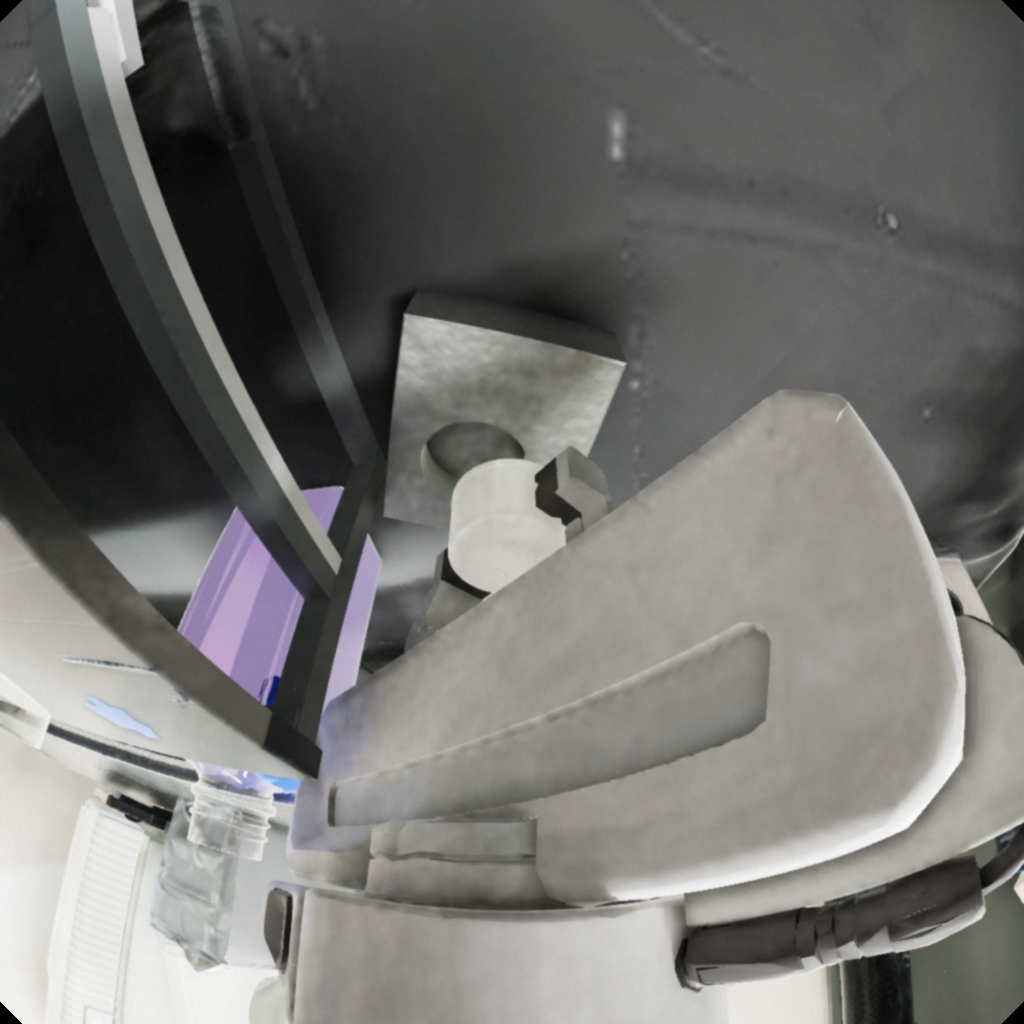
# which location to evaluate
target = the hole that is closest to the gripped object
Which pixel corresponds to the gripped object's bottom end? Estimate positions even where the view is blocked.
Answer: (510, 503)
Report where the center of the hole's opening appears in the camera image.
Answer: (473, 465)
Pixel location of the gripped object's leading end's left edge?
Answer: (452, 499)
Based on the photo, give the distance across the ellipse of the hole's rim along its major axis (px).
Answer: 107 px
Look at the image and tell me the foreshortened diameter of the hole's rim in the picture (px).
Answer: 82 px
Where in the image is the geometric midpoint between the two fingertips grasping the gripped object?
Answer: (514, 511)
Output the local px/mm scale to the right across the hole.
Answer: 2.4
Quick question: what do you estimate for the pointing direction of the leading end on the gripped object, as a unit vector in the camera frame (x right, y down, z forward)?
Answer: [0.01, -0.70, 0.71]
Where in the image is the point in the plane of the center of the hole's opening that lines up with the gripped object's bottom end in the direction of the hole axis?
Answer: (512, 443)
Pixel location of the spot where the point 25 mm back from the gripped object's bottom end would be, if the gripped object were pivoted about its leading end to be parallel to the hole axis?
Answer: (508, 559)
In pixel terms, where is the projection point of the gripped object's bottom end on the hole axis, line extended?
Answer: (466, 526)
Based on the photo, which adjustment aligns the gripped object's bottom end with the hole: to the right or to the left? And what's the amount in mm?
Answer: left, 15.1 mm
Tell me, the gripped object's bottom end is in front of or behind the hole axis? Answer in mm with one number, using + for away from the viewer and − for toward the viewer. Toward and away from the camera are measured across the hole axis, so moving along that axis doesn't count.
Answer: -12.9
